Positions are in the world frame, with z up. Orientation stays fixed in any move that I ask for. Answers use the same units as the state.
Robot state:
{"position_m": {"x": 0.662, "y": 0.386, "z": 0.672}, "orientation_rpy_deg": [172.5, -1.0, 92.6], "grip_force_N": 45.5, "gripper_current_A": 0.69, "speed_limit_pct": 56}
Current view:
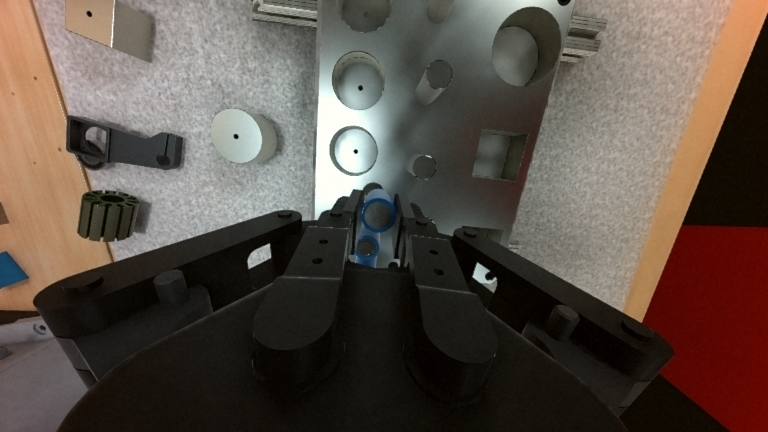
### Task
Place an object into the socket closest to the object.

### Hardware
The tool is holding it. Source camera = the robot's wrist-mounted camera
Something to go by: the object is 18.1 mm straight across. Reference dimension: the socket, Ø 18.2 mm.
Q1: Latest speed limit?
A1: 56%
